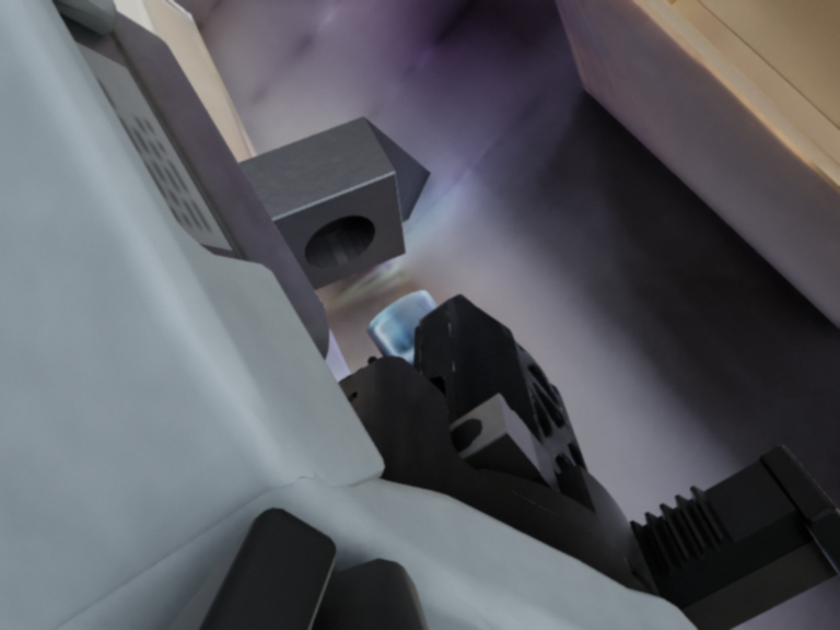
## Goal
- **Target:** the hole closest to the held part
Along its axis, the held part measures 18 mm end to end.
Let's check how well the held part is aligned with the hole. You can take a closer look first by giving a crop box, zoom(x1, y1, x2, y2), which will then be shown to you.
zoom(250, 110, 500, 360)
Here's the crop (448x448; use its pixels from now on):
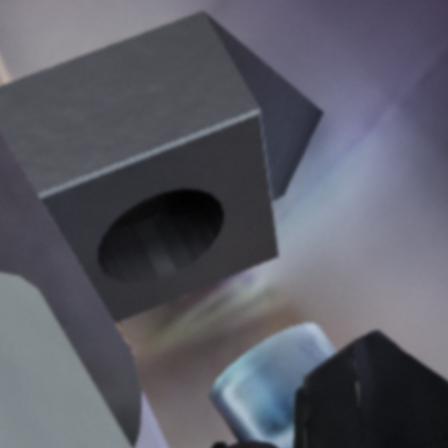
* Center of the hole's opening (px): (161, 237)
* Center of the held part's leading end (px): (263, 363)
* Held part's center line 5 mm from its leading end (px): (284, 393)
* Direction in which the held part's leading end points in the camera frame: [-0.56, -0.78, 0.28]
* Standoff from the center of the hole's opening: 26 mm
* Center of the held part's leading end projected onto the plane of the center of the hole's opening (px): (191, 221)

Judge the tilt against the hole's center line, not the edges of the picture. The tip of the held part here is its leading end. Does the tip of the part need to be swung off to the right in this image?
Yes.

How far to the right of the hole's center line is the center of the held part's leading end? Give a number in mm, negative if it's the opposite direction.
5

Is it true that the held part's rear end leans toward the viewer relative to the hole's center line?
No

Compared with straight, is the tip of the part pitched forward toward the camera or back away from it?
The tip is pitched forward toward the camera.
